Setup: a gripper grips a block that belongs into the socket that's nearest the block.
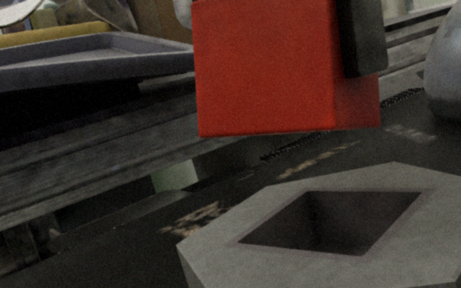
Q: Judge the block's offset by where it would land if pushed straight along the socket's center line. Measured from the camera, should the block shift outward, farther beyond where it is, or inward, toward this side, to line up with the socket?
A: Outward
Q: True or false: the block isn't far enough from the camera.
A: True
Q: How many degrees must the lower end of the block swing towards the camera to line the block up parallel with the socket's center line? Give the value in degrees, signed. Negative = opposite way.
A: -12
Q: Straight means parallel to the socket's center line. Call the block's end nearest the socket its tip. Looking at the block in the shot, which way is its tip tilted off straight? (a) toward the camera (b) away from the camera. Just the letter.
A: a
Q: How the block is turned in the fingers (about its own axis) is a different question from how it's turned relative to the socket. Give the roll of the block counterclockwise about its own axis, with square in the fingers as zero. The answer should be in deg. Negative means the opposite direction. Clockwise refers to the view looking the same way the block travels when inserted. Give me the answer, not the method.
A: 9
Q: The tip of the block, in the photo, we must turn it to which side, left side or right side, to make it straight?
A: right
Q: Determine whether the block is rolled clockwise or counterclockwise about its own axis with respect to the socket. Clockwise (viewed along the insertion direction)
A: Counterclockwise
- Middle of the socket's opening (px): x=329, y=217
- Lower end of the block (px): x=293, y=132
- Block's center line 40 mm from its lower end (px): x=286, y=13
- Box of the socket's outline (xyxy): [236, 190, 422, 256]
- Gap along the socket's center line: 33.1 mm
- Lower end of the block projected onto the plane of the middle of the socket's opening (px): x=314, y=222
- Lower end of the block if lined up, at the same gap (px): x=308, y=128
